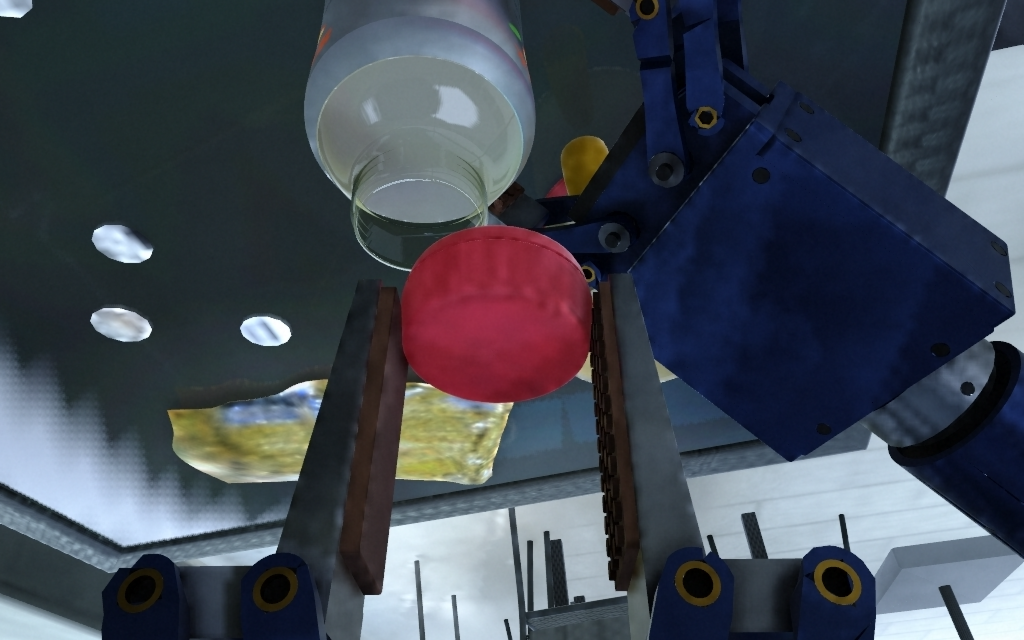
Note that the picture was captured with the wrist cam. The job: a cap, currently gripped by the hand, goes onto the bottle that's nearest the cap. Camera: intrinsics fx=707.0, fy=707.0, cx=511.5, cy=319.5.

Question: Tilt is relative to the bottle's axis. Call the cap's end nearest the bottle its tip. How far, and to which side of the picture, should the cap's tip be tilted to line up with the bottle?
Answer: 4° to the left
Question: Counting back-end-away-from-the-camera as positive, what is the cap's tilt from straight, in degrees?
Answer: -2 degrees
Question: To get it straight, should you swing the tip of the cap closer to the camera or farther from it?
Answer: closer
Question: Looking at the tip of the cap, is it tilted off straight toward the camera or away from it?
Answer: Away
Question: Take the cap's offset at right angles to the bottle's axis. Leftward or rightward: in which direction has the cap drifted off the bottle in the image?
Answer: Rightward
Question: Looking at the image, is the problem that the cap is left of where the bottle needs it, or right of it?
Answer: It's right of it.
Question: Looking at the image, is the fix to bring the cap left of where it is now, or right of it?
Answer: The fix is to bring it left.
